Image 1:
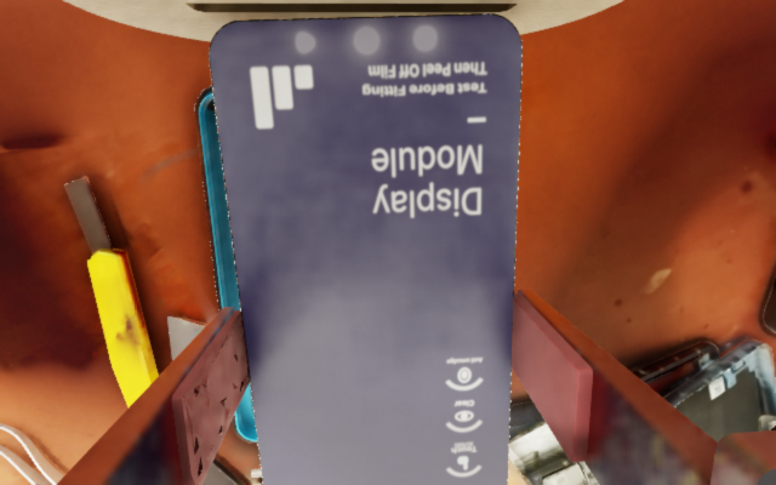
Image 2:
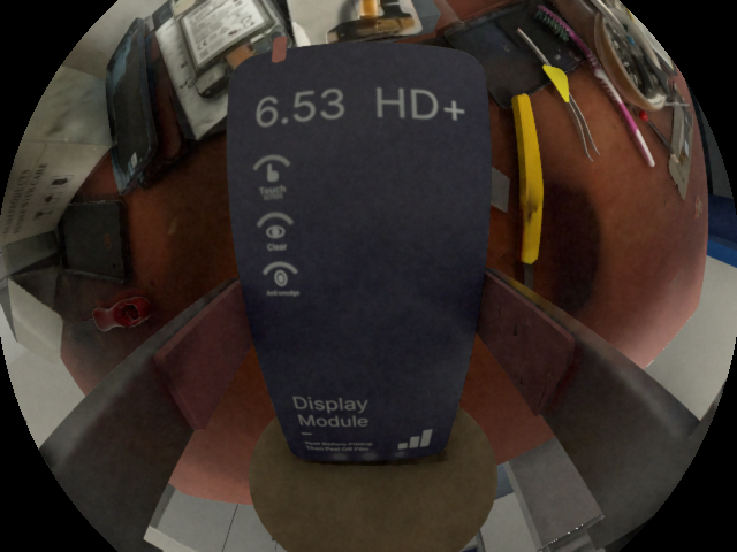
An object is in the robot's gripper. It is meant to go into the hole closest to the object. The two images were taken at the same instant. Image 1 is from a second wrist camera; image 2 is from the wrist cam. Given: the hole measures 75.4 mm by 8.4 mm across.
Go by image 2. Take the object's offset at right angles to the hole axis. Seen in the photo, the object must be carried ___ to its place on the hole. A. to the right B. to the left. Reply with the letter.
A
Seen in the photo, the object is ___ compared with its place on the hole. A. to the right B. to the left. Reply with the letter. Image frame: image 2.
B
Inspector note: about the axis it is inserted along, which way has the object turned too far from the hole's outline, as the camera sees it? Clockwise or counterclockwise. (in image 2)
counterclockwise
